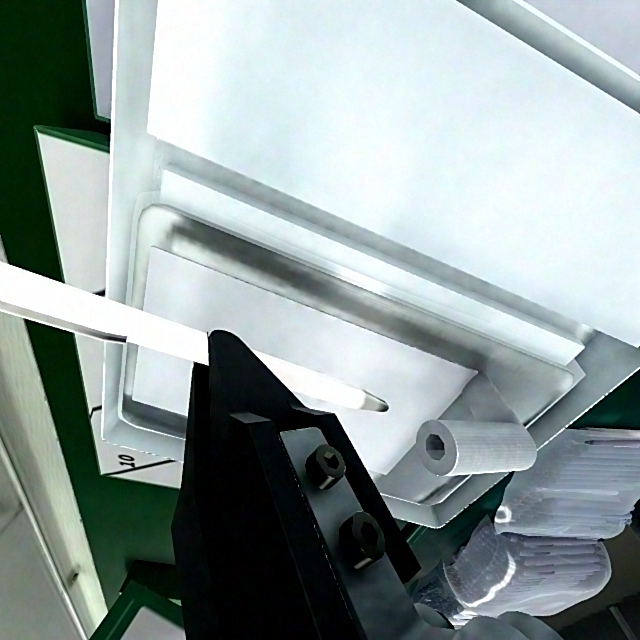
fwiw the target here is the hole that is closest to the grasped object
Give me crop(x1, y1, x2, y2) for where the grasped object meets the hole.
crop(300, 320, 490, 510)
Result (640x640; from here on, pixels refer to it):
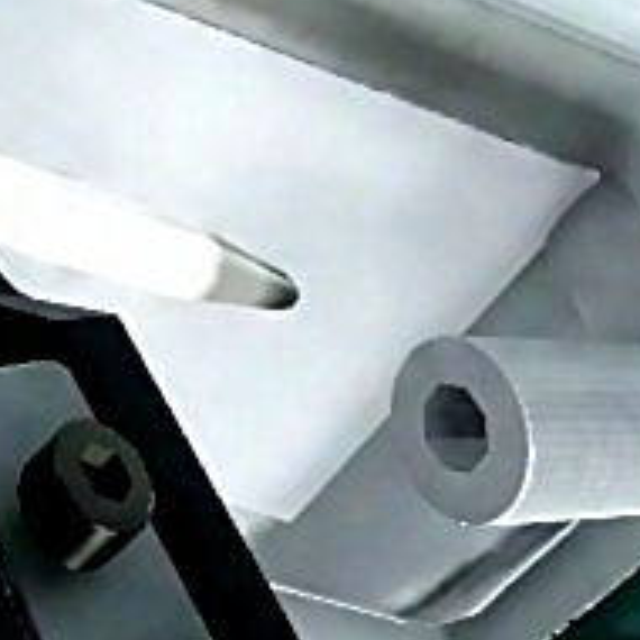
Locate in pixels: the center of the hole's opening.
(454, 427)
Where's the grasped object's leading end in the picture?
(289, 295)
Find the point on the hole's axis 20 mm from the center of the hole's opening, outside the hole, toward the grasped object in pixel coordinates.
(316, 429)
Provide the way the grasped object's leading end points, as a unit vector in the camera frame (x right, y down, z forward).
[0.81, 0.37, 0.45]
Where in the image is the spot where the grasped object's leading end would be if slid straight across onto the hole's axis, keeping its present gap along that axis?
(296, 429)
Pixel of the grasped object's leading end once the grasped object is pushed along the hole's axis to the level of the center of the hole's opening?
(442, 304)
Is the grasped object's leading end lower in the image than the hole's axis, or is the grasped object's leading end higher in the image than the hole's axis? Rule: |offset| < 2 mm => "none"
higher
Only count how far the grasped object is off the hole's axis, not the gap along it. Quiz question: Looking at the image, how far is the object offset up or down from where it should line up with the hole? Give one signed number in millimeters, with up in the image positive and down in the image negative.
+13.3 mm
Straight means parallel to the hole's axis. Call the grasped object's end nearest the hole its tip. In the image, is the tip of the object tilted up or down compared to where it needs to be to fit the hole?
down
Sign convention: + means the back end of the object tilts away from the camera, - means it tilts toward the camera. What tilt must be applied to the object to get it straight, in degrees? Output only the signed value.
+7
